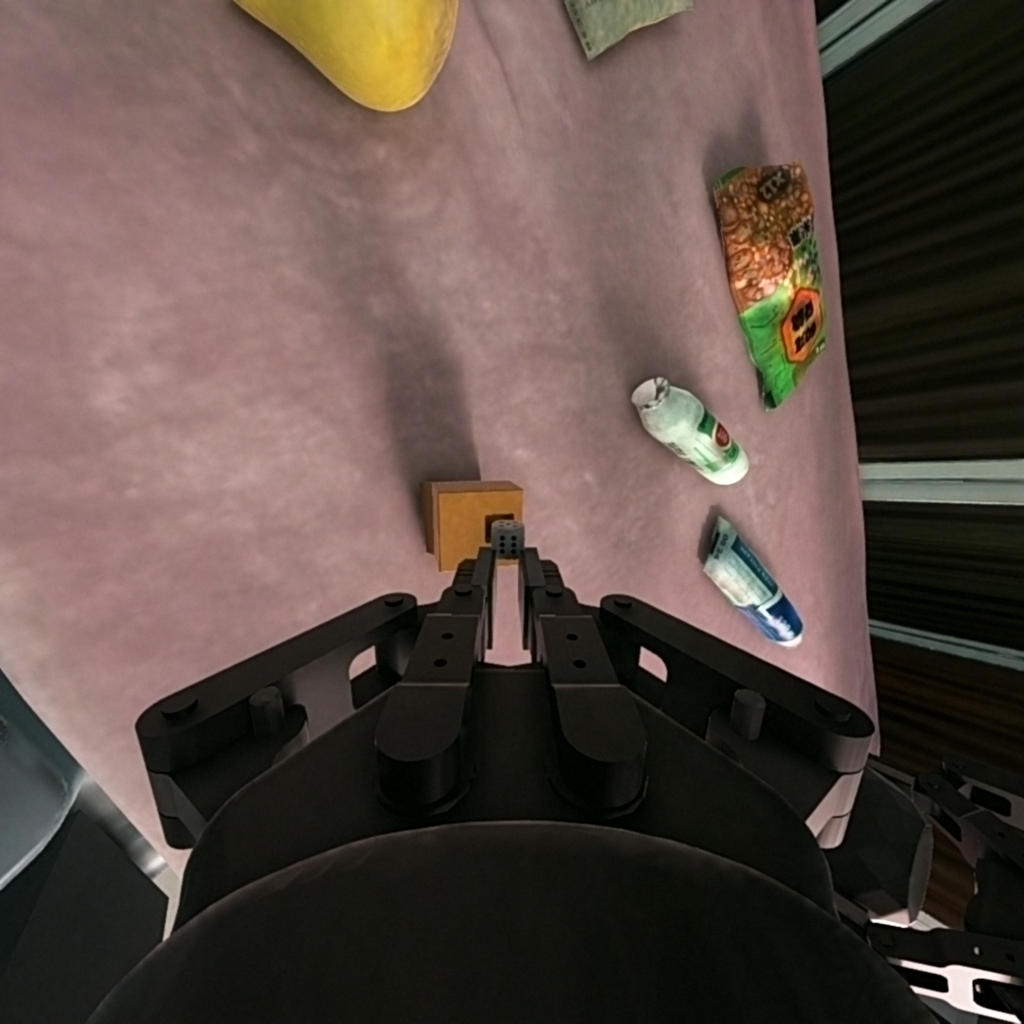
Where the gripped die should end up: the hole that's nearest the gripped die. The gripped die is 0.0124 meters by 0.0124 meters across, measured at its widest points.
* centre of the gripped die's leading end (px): [508, 534]
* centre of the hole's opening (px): [499, 528]
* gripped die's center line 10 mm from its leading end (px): [508, 542]
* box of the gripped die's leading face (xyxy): [492, 519, 524, 549]
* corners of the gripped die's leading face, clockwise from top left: [492, 519], [524, 519], [523, 549], [492, 549]
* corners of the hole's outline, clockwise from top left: [485, 514], [514, 513], [513, 541], [485, 543]
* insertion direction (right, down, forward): [-0.28, -0.24, 0.93]
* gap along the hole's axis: 24.9 mm
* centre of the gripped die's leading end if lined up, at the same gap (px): [515, 545]
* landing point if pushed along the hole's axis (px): [493, 518]
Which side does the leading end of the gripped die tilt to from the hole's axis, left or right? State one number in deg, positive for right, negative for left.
15.8
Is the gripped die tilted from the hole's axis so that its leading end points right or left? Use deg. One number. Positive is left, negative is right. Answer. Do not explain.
-15.8
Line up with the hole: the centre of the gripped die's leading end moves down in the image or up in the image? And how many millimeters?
5.0 mm down
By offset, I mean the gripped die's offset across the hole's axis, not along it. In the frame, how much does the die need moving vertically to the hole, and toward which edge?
5.0 mm, toward the bottom edge
